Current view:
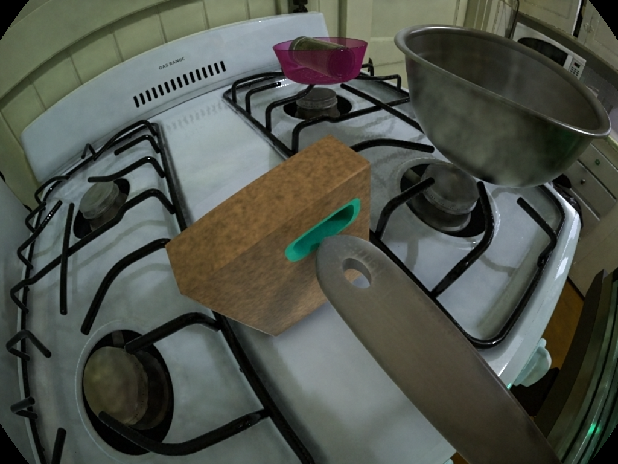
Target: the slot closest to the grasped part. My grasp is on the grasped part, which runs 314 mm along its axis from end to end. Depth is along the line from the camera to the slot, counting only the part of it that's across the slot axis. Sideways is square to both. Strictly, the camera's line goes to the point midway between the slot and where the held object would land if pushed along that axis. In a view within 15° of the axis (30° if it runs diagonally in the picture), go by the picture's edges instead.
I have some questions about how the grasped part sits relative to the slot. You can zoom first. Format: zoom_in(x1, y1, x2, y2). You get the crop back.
zoom_in(260, 170, 530, 440)
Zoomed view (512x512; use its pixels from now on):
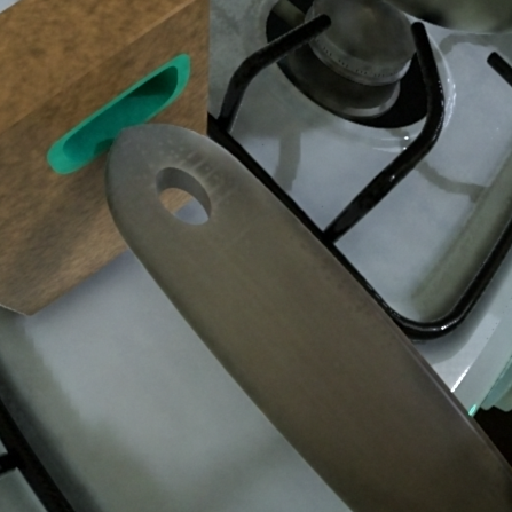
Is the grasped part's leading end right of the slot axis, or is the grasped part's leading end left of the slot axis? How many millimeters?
Left, 2.5 mm
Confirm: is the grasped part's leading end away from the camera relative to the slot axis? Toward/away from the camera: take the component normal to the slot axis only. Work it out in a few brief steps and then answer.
Leading end at [125, 139], slot at [123, 116]
Gap along the axis ≈ 1.3 mm
Pushed straight in, it lands at [121, 134]
Its miss has a component of 11.3 px away from the camera
Scale that way ≈ 2.61 px/mm
Offset = 11.3 / 2.61 = 4.3 mm
Final answer: Yes
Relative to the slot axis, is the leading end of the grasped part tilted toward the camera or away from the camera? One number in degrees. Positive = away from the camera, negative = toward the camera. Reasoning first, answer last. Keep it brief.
If it were straight, the grasped part would be seen about 64° from end-on
It's seen about 63° from end-on
Its rear end leans 64 - 63 = 1° toward the camera, so its leading end points away from the camera
Final answer: +1
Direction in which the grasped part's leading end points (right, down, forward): [-0.56, -0.64, 0.53]
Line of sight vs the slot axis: 62 deg
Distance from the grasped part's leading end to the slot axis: 5.0 mm
